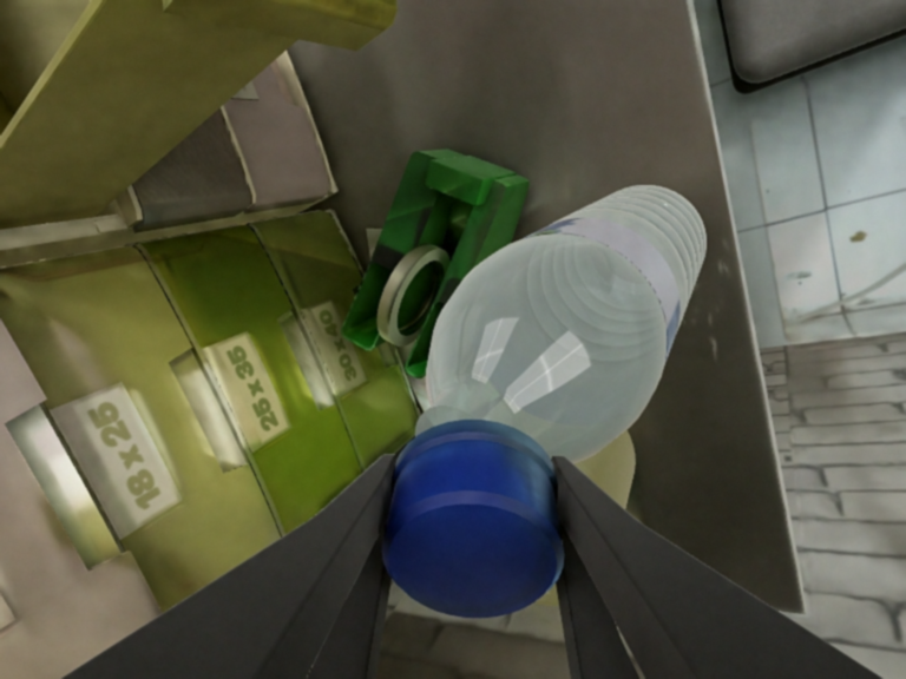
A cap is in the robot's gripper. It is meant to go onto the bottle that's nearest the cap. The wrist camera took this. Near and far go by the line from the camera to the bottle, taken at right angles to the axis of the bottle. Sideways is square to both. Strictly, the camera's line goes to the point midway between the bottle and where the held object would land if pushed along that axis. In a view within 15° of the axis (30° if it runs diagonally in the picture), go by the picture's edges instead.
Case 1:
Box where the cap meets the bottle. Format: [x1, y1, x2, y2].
[400, 309, 770, 679]
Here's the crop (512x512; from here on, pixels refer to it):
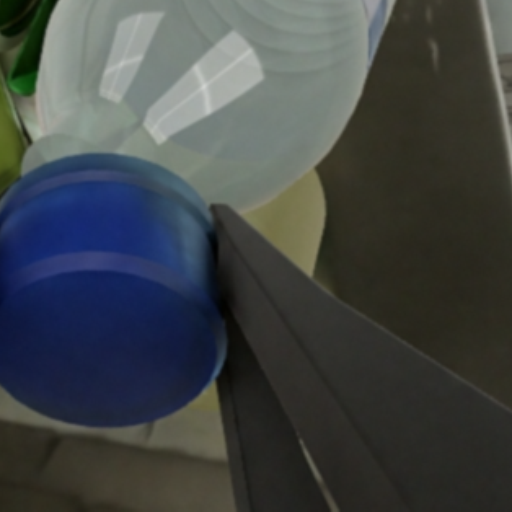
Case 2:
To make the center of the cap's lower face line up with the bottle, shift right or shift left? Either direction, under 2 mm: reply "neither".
Left
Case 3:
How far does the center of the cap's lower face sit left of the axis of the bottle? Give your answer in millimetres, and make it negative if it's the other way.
-9.6
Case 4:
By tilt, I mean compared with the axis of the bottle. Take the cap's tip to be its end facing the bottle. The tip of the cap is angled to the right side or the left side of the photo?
It is angled to the left side.
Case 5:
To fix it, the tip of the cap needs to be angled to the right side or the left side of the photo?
It needs to be angled to the right side.
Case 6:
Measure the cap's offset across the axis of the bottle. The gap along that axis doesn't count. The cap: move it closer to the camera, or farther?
Farther
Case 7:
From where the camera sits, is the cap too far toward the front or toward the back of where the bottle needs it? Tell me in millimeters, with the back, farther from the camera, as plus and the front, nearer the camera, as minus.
-19.0 mm
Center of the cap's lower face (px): [102, 244]
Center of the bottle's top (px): [75, 191]
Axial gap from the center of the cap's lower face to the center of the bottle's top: 24.0 mm
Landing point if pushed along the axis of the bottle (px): [160, 168]
